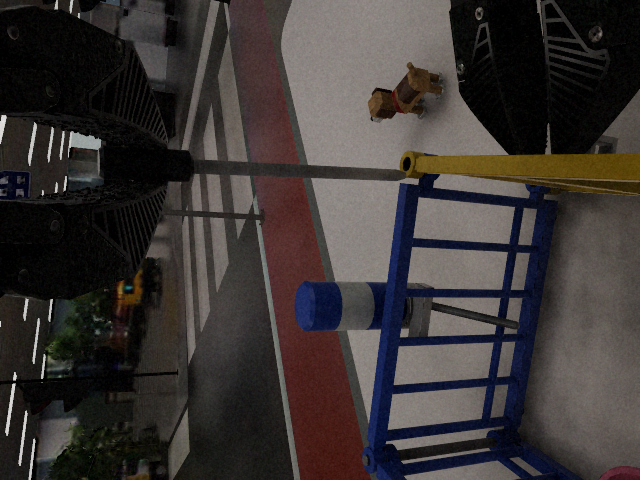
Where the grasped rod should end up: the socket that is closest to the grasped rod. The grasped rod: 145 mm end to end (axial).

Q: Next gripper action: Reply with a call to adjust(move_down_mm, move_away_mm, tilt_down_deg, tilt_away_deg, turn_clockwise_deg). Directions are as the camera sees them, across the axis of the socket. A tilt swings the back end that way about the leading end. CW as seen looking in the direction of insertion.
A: adjust(-6.1, 2.6, -3, 5, 0)
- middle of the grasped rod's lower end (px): (404, 175)
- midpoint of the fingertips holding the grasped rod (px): (151, 164)
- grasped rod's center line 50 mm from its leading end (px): (319, 171)
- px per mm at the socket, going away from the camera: 1.0
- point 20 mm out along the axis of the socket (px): (373, 159)
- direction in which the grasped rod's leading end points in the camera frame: [0.88, -0.03, 0.47]
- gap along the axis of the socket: 1.9 mm
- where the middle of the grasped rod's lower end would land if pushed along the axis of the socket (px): (407, 176)
